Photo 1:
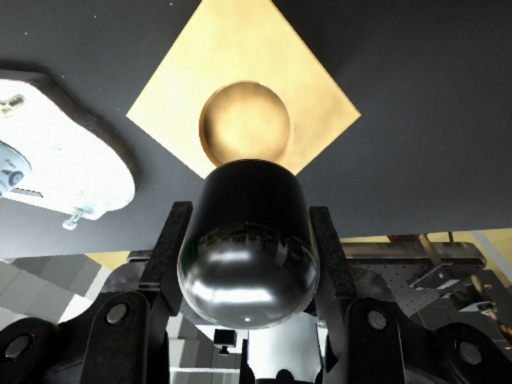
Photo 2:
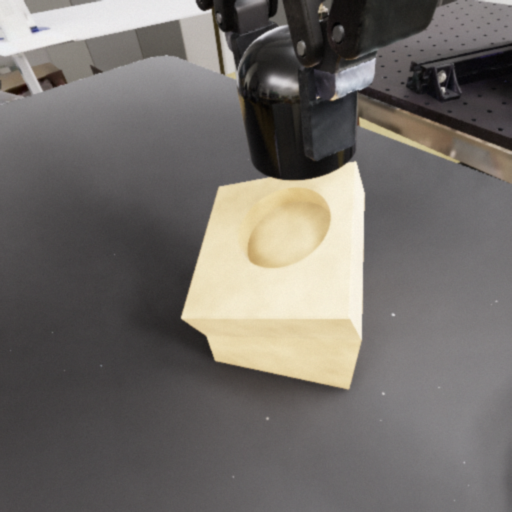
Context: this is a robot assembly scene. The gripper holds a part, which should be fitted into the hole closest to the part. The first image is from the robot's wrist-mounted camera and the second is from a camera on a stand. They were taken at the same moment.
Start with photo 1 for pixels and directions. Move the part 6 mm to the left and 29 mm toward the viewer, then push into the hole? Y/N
No. Tilt the part's back end 15.2° toward the viewer, pivoting on its leading end. Then make that move, and push it straight in.
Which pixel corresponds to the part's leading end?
x=251, y=204
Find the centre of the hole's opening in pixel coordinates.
x=246, y=133
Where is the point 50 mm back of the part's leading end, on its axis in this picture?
x=247, y=311
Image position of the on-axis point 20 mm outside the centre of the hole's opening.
x=244, y=140
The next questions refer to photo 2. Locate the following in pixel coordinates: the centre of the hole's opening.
x=282, y=225
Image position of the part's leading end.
x=302, y=148
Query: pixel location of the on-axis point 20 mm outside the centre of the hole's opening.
x=268, y=202
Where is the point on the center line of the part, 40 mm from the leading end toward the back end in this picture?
x=294, y=64
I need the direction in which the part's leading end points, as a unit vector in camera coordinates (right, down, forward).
[0.18, 0.65, 0.73]
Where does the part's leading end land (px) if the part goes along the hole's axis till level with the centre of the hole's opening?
x=318, y=188
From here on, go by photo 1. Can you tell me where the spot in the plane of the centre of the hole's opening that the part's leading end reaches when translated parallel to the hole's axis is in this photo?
x=252, y=181
